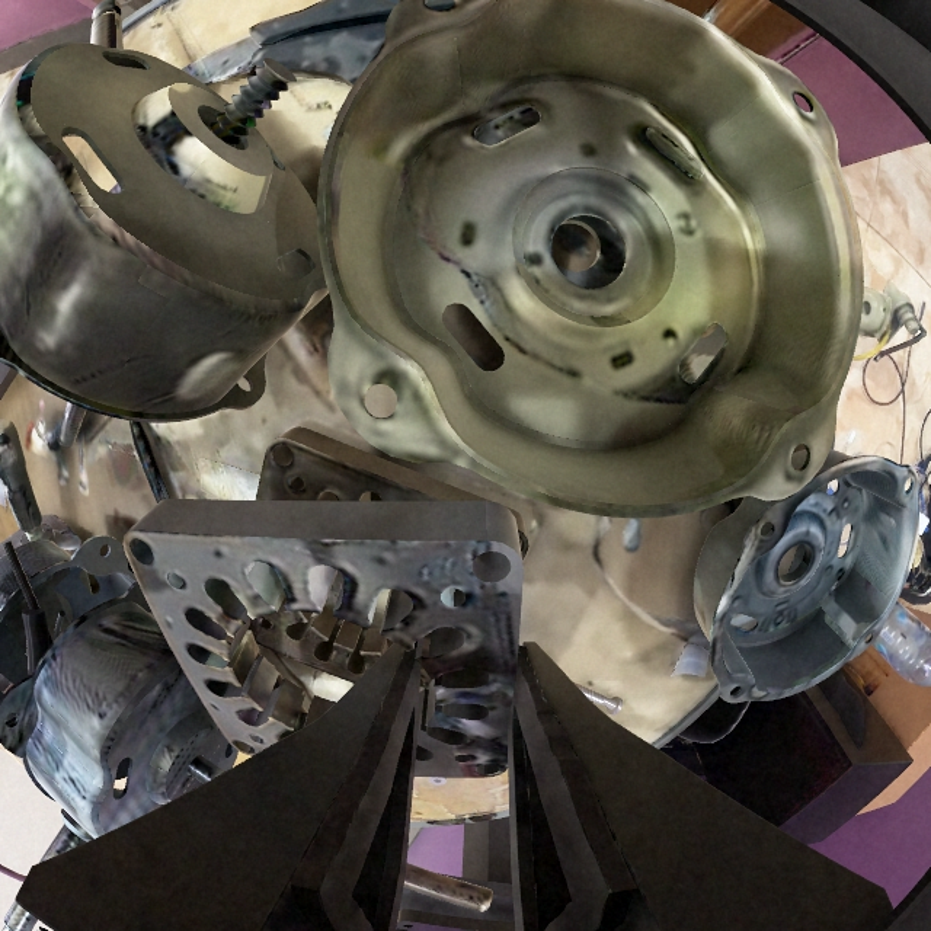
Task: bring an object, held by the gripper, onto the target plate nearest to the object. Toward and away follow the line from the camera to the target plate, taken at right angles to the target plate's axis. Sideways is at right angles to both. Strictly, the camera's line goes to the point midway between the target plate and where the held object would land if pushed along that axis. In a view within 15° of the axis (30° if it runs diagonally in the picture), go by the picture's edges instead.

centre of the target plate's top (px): (361, 595)
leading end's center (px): (342, 648)
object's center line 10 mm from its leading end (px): (332, 682)
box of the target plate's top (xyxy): [232, 429, 538, 712]
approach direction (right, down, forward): [0.04, -0.32, 0.95]
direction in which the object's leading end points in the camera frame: [0.01, -0.41, 0.91]
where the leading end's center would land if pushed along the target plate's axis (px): (371, 575)
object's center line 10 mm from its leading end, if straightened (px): (330, 679)
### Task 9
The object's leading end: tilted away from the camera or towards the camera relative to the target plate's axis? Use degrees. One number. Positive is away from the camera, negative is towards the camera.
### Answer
-5
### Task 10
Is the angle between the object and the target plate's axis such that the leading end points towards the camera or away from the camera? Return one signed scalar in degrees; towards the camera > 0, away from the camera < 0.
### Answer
5
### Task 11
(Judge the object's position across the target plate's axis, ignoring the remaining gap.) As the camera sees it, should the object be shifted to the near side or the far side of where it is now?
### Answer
the far side
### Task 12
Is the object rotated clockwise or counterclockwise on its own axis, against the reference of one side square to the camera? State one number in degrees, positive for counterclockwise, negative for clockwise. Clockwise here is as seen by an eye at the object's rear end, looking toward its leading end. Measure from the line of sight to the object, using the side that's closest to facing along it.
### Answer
22
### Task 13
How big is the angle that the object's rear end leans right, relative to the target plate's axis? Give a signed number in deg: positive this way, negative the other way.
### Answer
4
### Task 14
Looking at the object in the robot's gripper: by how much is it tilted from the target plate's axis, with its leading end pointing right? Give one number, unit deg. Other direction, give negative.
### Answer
-4
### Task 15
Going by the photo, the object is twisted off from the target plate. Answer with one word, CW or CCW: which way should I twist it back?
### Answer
CW
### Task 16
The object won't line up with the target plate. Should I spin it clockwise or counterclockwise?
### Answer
Spin it 23° clockwise.
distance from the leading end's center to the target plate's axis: 8 mm
